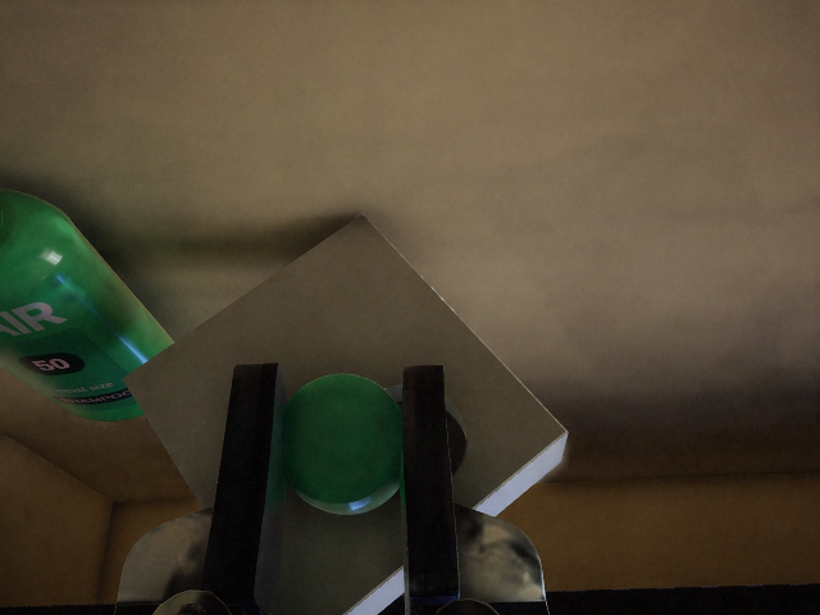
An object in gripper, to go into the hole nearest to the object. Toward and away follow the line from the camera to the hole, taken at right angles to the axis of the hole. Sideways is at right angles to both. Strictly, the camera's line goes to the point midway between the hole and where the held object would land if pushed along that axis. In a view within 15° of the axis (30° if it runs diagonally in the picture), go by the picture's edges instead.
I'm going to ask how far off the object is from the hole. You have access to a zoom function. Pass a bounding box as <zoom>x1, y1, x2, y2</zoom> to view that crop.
<zoom>240, 275, 580, 615</zoom>
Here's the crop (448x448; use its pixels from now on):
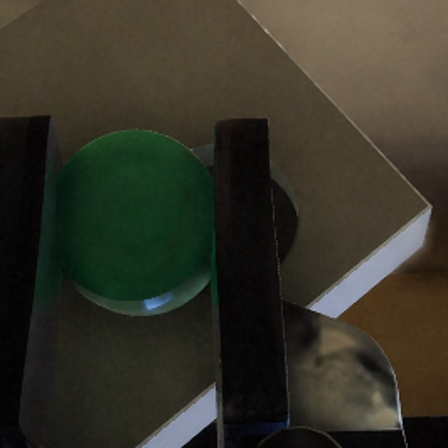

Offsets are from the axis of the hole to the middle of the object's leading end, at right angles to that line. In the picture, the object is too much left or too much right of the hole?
Too much left

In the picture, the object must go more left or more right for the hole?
More right

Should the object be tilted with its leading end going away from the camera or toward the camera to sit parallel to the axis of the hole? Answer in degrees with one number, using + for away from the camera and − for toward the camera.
-9

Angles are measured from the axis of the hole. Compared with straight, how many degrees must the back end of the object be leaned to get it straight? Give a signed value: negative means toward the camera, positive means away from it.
+9°

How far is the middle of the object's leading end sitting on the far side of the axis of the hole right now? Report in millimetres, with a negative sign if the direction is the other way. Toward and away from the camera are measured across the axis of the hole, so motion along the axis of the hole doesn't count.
-1

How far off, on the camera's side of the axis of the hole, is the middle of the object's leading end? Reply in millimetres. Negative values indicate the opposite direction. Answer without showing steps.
1

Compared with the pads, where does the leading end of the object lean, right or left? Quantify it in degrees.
Right, 3°
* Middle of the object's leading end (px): (142, 231)
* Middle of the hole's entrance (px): (218, 215)
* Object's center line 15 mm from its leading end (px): (131, 210)
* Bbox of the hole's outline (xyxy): [141, 142, 297, 295]
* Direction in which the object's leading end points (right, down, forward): [0.02, 0.35, 0.94]
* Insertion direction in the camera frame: [0.10, 0.47, 0.88]
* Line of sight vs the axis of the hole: 19°

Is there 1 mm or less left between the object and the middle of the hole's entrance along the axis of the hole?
No
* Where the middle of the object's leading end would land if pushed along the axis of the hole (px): (156, 254)
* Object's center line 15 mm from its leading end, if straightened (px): (122, 195)
